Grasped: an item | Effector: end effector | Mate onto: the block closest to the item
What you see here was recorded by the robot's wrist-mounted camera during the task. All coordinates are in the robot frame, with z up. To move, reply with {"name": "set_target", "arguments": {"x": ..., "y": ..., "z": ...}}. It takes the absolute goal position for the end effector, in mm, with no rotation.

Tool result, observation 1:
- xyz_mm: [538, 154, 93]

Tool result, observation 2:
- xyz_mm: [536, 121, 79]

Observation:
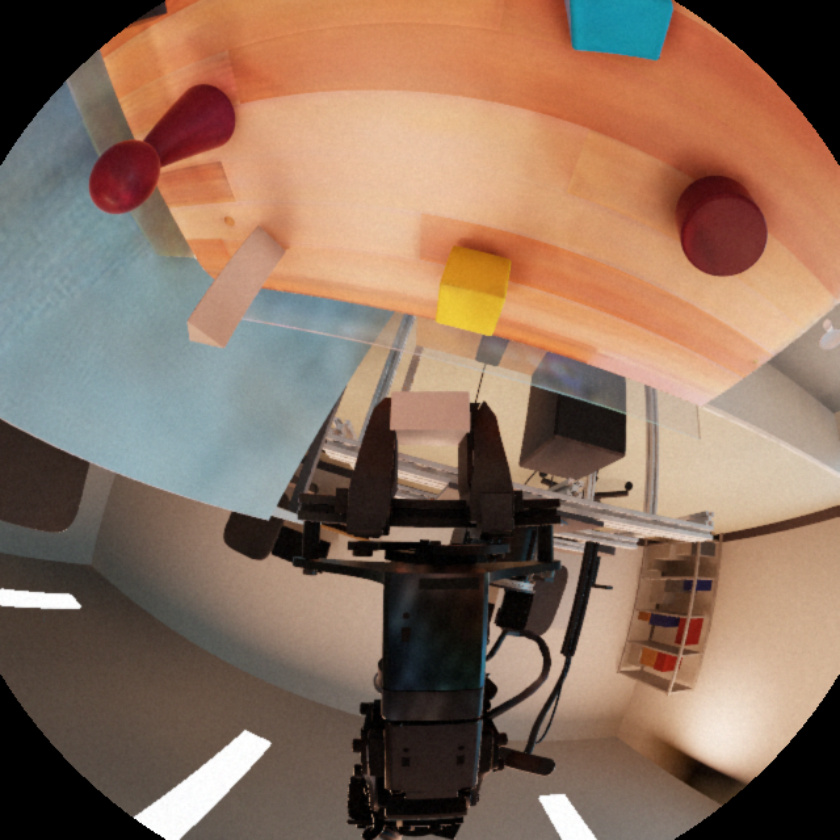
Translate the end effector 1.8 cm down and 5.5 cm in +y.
{"name": "set_target", "arguments": {"x": 536, "y": 176, "z": 61}}

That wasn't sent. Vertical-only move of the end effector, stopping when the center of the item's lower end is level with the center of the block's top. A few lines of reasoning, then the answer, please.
Now at [536, 121, 79]
Move by [0, 0, -49]
x: 536 + 0 = 536
y: 121 + 0 = 121
z: 79 - 49 = 30
=> {"name": "set_target", "arguments": {"x": 536, "y": 121, "z": 30}}
